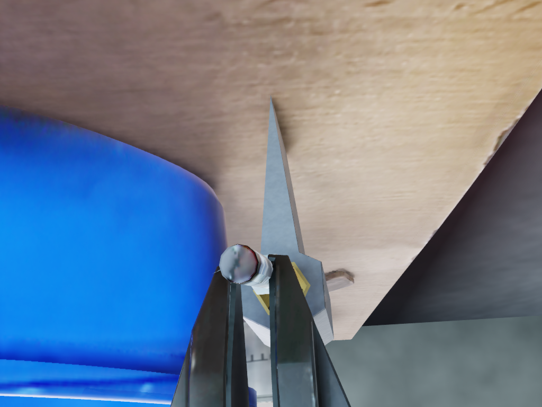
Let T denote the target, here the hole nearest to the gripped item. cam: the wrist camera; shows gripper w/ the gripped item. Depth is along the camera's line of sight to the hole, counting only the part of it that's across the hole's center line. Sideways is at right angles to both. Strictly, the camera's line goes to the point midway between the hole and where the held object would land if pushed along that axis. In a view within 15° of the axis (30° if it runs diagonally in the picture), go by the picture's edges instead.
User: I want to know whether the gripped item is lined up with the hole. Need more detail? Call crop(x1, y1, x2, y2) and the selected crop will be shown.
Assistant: crop(150, 140, 400, 390)
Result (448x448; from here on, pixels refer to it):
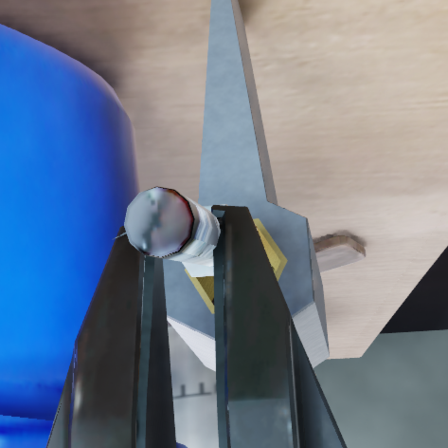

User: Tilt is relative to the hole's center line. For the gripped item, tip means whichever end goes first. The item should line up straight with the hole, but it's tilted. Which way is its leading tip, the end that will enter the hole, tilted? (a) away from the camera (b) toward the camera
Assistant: a

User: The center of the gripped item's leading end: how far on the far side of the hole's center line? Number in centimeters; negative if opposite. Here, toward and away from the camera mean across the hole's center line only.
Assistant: -0.23

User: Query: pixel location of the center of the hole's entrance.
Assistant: x=235, y=265

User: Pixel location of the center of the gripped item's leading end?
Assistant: x=211, y=241

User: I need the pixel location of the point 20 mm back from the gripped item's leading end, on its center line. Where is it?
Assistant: x=193, y=234

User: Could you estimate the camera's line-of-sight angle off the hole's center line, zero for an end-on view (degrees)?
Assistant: 18.7

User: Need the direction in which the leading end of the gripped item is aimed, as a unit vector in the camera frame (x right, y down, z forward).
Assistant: [0.11, 0.17, 0.98]

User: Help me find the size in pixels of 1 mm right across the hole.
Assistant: 5.9

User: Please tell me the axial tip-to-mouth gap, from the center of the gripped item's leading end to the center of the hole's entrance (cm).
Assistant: 2.16

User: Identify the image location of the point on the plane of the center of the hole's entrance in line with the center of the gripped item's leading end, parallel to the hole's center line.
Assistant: x=232, y=281
